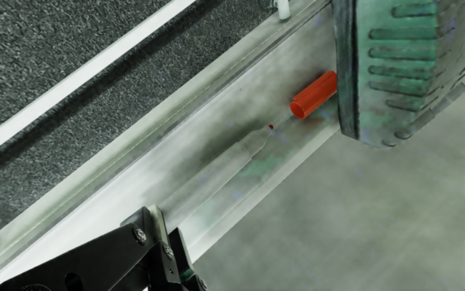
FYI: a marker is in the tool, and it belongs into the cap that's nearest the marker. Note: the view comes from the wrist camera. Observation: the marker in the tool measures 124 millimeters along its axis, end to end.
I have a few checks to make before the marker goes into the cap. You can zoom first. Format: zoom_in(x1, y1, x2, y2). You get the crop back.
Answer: zoom_in(230, 70, 330, 170)
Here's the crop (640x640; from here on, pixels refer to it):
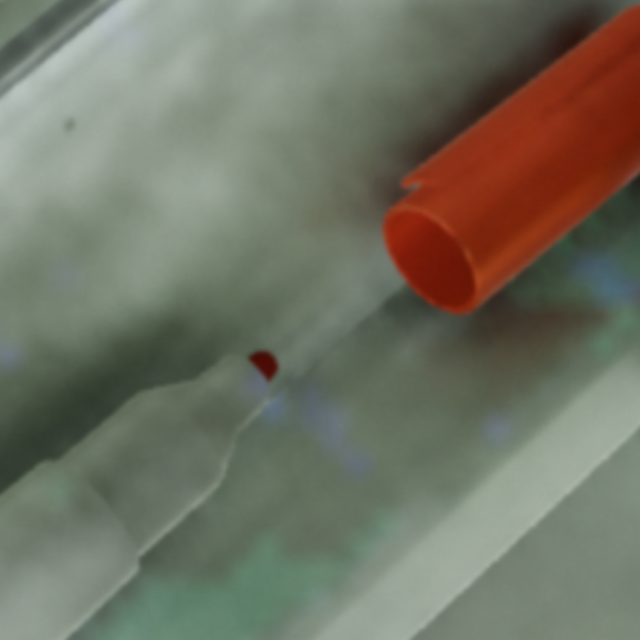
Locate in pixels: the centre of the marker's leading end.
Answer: (271, 358)
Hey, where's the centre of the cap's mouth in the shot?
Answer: (430, 260)
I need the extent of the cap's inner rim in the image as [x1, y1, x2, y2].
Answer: [388, 210, 475, 307]
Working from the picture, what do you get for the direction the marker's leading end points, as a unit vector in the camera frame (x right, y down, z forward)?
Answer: [0.73, -0.61, 0.31]
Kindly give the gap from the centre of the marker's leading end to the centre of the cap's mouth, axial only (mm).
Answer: 25.0 mm
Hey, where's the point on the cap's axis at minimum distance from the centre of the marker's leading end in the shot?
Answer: (279, 379)
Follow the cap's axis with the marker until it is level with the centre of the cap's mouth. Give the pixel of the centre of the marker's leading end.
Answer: (425, 238)
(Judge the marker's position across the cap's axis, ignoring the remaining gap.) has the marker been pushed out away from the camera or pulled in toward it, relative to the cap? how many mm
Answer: pulled in toward the camera, 2.1 mm
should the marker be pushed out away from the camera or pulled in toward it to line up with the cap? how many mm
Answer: pushed out away from the camera, 2.1 mm
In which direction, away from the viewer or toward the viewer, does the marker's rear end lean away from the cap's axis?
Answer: toward
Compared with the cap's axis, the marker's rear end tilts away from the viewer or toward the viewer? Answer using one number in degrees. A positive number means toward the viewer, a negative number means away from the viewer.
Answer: 6
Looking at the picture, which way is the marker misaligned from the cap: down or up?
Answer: Up
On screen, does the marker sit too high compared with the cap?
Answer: Yes
